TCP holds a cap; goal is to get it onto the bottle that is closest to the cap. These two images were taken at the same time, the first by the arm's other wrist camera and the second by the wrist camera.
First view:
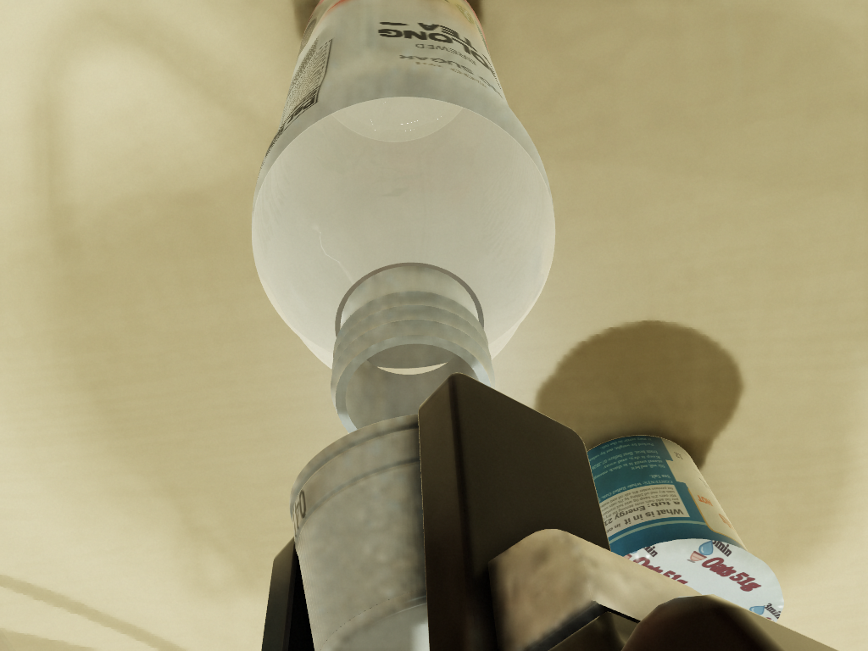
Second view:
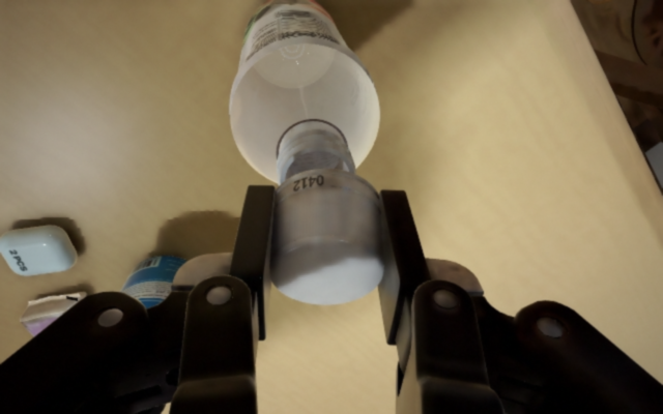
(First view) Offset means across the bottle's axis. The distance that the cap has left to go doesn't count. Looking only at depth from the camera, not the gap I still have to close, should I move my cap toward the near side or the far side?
Toward the far side.
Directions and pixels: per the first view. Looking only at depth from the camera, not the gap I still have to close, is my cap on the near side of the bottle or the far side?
It's on the near side.
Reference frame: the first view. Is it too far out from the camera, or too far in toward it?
Too far in toward the camera, 1.4 mm.
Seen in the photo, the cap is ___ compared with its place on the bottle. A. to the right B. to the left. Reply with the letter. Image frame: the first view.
B
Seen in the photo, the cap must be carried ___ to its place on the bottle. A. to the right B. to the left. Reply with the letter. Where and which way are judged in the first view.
A
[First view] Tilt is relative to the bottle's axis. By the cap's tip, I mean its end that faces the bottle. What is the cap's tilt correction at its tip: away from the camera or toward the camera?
The tip needs 13° away from the camera.
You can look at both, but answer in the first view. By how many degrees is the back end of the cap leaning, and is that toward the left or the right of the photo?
8°, toward the right.
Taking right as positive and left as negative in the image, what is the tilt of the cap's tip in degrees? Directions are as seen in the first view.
-8°
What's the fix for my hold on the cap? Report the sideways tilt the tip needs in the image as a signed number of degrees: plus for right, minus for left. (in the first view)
8°
